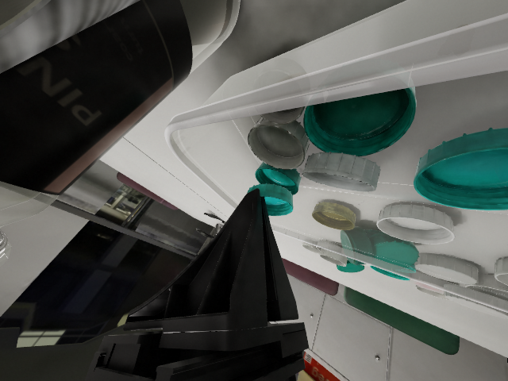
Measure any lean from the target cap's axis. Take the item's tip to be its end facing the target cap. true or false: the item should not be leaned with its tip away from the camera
true

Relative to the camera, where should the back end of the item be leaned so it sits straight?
Away from the camera

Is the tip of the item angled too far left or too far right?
Too far left

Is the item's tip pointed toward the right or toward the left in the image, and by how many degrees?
Toward the left, 16.4°

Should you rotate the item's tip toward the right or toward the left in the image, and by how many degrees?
Toward the right, 16.4°
